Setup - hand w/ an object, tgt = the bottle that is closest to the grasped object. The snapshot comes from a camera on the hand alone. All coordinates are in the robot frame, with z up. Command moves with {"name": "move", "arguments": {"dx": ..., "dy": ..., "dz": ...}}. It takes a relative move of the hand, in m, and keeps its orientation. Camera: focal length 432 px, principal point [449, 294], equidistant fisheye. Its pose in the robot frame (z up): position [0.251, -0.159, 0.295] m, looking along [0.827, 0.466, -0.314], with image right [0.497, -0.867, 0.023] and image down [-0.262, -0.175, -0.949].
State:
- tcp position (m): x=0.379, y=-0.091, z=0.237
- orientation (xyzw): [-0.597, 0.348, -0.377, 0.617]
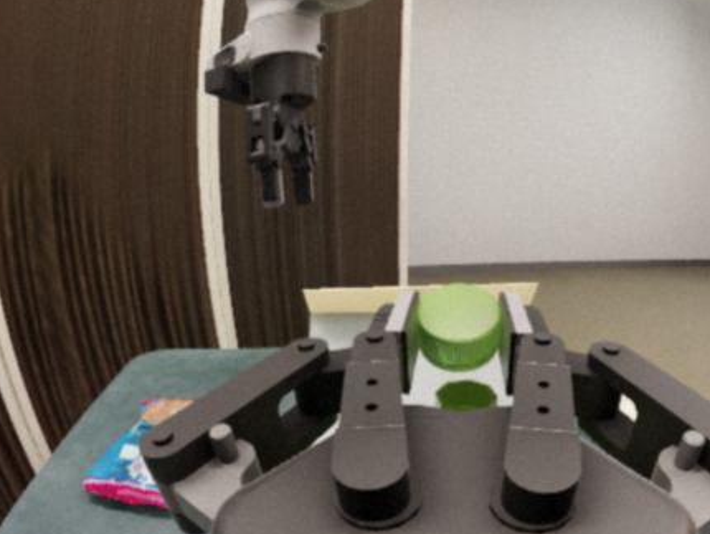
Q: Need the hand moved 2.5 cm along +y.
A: {"name": "move", "arguments": {"dx": 0.000, "dy": 0.025, "dz": 0.000}}
